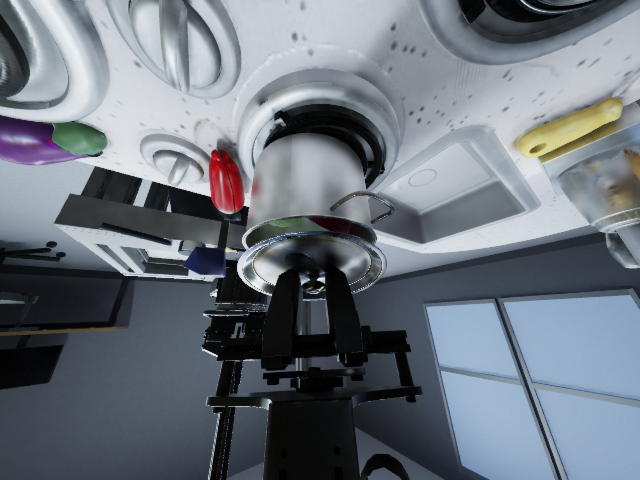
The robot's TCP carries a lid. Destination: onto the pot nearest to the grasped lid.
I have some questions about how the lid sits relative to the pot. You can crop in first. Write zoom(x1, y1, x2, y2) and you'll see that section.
zoom(200, 120, 440, 360)
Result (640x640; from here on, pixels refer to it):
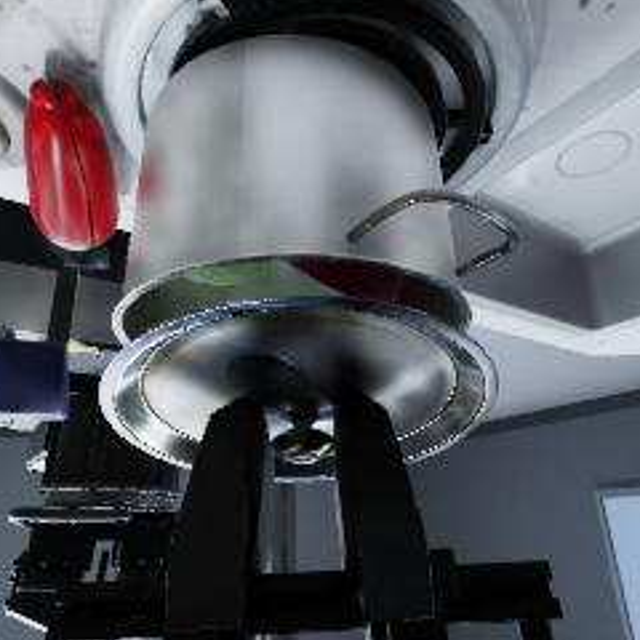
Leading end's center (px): (302, 397)
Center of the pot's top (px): (295, 339)
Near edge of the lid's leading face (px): (301, 294)
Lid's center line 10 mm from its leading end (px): (302, 433)
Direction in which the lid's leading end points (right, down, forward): [-0.04, -0.81, 0.59]
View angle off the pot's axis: 70°
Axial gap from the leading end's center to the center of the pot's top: 16 mm
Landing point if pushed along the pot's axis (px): (300, 339)
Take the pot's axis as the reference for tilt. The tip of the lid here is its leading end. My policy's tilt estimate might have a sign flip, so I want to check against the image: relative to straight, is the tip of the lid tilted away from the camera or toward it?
The tip is tilted away from the camera.
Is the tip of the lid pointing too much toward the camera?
No
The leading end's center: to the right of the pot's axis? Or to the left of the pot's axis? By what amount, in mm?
Right, 1 mm
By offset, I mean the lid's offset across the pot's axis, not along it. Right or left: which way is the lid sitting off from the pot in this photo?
right
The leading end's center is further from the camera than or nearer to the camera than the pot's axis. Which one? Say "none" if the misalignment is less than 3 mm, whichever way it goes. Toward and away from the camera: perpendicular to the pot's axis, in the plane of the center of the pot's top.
none
